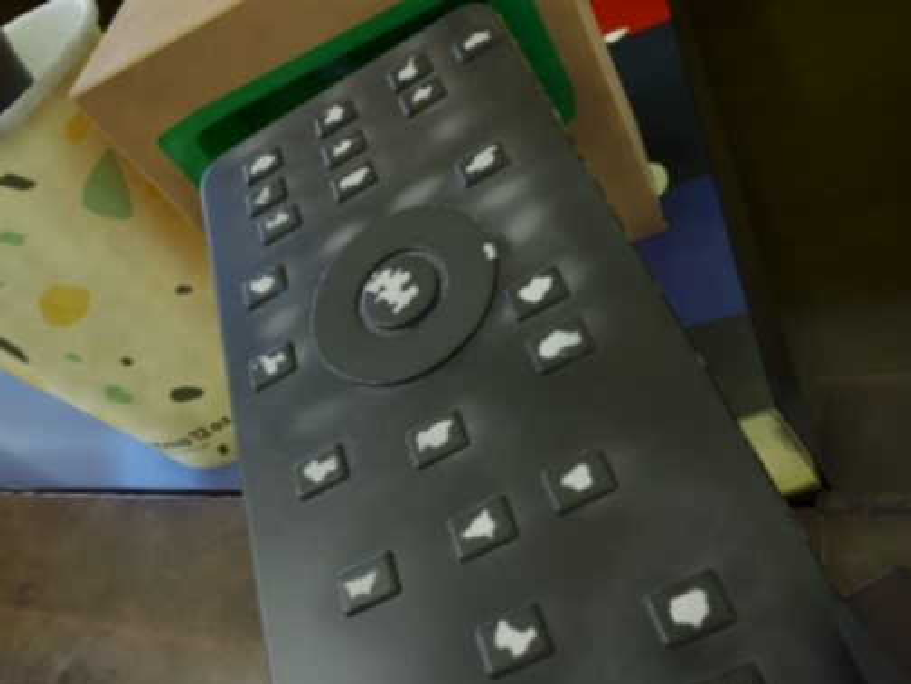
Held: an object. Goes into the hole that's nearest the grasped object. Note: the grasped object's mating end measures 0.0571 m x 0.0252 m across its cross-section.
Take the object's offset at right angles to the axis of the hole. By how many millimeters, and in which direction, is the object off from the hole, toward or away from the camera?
4.6 mm toward the camera
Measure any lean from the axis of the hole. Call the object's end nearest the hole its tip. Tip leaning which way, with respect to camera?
Toward the camera.
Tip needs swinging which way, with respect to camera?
Away from the camera.
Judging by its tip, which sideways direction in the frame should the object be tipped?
Right
